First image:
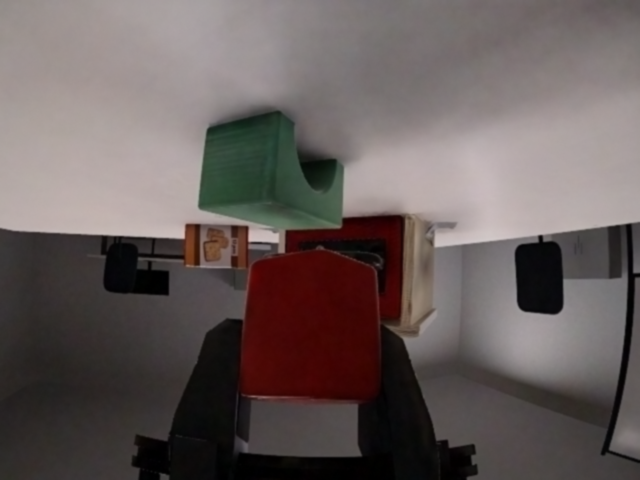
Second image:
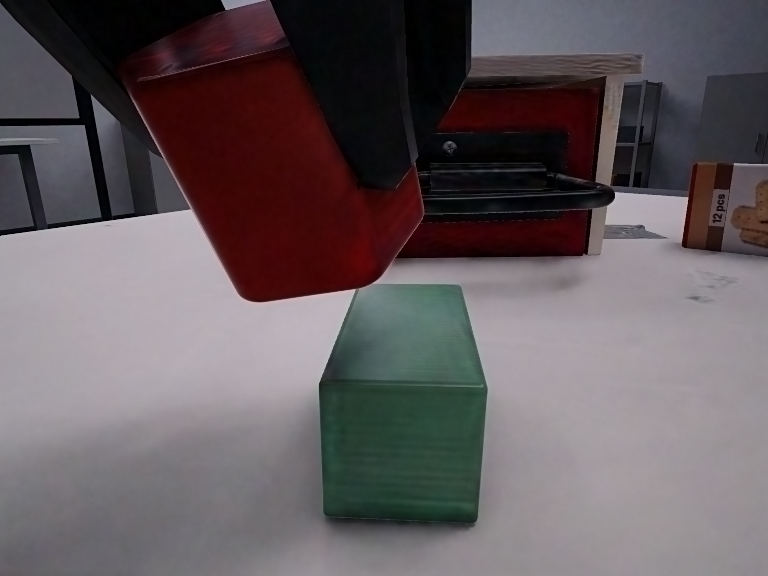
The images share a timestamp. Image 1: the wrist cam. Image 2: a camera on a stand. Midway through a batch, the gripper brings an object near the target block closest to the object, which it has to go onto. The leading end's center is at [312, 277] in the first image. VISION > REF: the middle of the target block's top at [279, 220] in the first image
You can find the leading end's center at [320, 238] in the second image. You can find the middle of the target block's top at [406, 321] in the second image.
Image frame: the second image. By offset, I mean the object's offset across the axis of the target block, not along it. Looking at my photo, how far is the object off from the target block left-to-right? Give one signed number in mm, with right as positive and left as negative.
-18 mm

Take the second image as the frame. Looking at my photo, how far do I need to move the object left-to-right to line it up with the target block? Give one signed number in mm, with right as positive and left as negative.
+18 mm

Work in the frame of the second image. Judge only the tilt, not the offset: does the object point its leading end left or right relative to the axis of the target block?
Right

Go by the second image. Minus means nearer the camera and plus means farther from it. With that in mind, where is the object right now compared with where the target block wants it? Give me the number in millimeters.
-5 mm

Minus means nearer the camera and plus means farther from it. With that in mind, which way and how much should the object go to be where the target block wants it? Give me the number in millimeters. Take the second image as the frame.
+5 mm

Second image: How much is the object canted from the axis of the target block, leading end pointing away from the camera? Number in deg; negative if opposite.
23

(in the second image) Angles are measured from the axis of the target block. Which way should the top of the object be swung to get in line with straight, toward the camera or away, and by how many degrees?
Away from the camera, 23°

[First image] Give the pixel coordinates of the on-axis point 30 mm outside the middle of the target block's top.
[277, 299]

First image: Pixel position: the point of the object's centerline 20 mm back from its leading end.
[310, 335]

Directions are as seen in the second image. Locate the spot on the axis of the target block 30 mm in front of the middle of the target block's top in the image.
[406, 189]

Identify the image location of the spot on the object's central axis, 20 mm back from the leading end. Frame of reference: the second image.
[288, 150]

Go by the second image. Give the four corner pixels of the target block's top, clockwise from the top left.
[356, 282], [461, 282], [490, 385], [317, 382]

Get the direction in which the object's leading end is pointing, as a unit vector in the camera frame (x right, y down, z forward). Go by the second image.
[0.21, 0.74, 0.64]

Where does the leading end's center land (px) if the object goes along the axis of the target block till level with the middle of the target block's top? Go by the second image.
[325, 332]

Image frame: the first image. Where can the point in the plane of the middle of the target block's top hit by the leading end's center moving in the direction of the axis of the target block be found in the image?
[313, 215]

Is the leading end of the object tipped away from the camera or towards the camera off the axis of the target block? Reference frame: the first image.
Away

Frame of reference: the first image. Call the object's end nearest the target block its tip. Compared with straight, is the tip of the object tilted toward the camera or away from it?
The tip is tilted 26° away from the camera.

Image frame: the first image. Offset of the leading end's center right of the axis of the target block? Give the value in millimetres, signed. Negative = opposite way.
12

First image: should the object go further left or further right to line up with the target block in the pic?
further left
